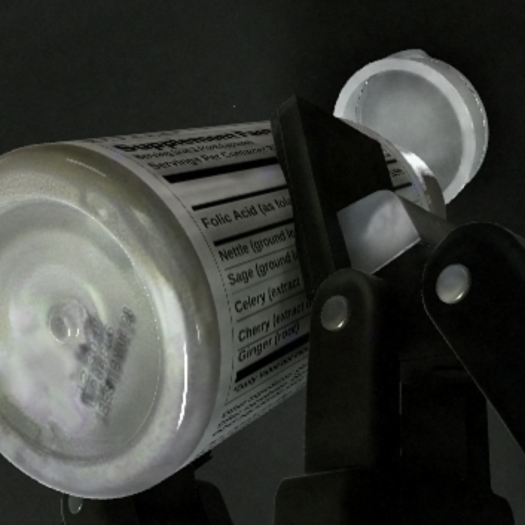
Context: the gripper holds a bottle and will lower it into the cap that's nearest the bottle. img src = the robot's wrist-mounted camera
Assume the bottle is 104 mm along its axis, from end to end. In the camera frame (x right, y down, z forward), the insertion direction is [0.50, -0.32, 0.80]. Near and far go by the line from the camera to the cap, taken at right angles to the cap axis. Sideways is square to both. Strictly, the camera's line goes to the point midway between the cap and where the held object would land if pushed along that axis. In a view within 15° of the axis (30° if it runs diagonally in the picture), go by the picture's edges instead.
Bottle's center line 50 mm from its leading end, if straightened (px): (252, 290)
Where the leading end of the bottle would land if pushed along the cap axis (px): (415, 191)
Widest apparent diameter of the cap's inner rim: 138 px
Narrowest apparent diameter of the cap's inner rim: 118 px
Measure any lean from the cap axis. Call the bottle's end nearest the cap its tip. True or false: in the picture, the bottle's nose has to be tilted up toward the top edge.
True
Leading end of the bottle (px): (377, 214)
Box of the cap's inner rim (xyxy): [341, 70, 463, 204]
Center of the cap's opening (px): (399, 138)
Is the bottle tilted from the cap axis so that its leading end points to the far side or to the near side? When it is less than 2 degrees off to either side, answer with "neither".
Far side
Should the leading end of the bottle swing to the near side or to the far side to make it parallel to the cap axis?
Near side
